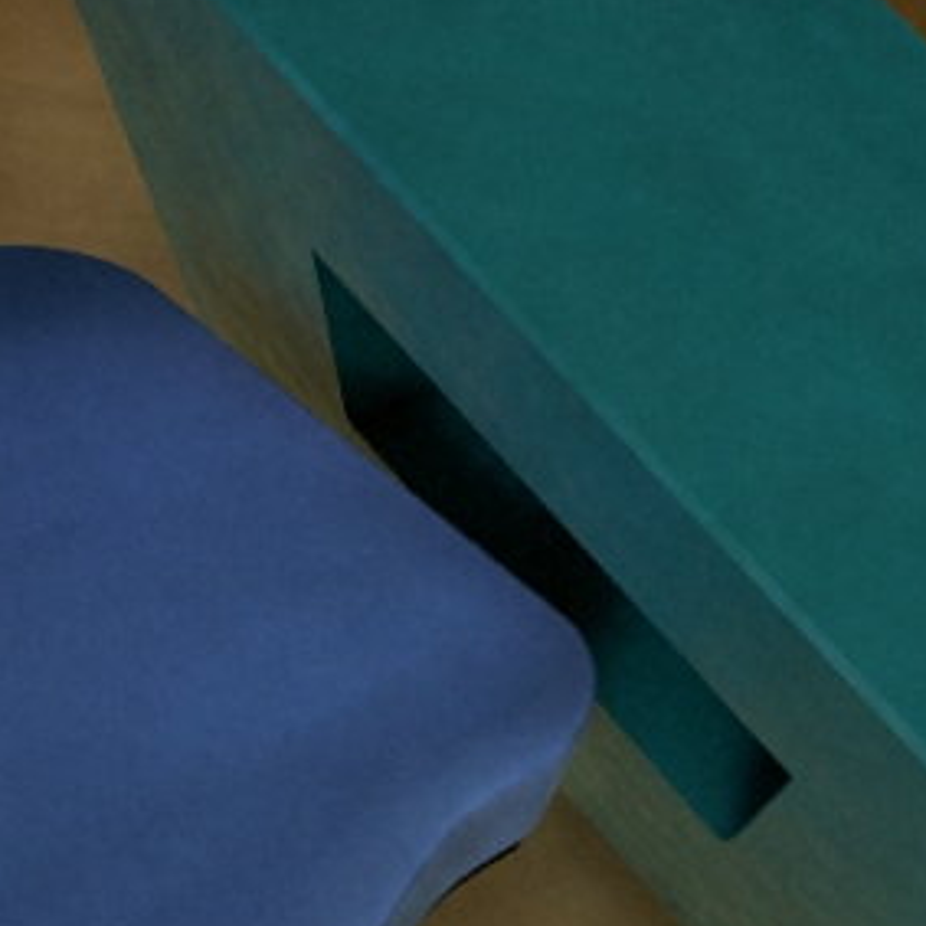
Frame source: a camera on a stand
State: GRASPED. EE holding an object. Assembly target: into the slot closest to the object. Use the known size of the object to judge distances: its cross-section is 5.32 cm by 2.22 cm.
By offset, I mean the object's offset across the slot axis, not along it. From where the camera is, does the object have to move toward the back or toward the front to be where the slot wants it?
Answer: front
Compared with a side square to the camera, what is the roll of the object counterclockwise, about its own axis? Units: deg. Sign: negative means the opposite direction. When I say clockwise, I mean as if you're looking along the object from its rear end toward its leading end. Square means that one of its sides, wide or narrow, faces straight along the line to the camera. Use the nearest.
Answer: +26
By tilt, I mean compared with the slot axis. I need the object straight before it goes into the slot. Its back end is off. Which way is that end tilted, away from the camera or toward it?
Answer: Toward the camera.
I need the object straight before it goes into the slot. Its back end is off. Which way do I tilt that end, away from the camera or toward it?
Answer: Away from the camera.
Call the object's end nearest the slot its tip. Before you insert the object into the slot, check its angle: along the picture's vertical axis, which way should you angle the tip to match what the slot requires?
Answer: Down
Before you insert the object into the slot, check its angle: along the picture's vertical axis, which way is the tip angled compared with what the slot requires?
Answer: Up
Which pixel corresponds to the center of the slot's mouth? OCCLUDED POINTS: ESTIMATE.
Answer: [534, 570]
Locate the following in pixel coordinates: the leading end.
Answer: [364, 523]
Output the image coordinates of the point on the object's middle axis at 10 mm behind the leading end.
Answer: [217, 604]
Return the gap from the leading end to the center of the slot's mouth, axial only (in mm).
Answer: 6.4
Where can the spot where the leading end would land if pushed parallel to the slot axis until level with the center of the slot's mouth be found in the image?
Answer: [448, 483]
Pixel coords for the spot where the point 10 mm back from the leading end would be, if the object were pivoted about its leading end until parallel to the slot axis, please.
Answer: [205, 597]
